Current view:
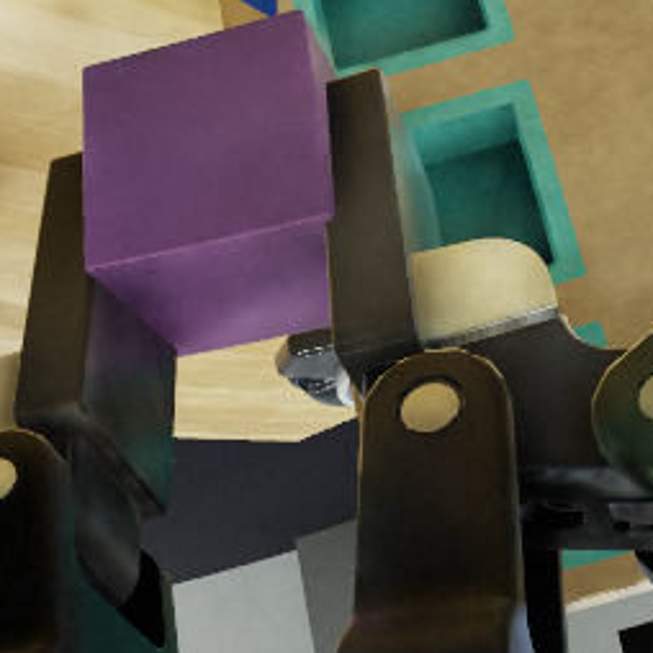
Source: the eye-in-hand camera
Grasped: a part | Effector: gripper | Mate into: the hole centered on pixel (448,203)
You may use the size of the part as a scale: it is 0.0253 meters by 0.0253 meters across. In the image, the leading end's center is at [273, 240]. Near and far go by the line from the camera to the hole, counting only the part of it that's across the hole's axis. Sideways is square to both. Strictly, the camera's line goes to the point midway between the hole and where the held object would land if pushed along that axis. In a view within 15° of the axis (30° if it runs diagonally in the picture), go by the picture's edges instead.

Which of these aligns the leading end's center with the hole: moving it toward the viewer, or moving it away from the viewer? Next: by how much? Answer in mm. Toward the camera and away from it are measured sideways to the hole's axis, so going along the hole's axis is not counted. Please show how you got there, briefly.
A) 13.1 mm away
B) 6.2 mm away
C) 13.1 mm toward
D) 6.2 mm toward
Leading end at [273, 240], hole at [448, 203]
Gap along the axis ≈ 48.0 mm
Pushed straight in, it lands at [346, 341]
Its miss has a component of 79.8 px toward the viewer
Scale that way ≈ 6.07 px/mm
Offset = 79.8 / 6.07 = 13.1 mm
Answer: A
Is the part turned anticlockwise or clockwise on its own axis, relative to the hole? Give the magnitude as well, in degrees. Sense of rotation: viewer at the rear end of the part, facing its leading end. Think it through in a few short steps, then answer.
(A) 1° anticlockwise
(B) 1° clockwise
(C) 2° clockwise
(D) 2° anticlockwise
Across its leading end, its midline runs from [171, 263] to [378, 214]
Matched to the hole, that would run from [171, 265] to [377, 211]
So it's rolled about 2° clockwise
Answer: C
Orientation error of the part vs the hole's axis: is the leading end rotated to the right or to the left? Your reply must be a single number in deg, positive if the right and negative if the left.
+2
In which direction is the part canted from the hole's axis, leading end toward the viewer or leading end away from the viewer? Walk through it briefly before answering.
If it were straight, the part would be seen about 23° from end-on
It's seen about 31° from end-on
Its rear end leans 31 - 23 = 8° away from the viewer, so its leading end points toward the viewer
Answer: Toward
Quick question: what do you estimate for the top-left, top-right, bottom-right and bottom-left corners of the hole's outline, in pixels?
[343, 148], [513, 101], [559, 261], [377, 309]
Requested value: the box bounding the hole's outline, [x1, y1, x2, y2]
[343, 101, 559, 309]
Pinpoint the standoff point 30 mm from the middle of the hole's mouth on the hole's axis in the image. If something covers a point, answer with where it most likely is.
[423, 127]
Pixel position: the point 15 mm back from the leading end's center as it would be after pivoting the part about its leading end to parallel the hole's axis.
[240, 194]
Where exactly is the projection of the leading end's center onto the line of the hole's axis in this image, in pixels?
[404, 68]
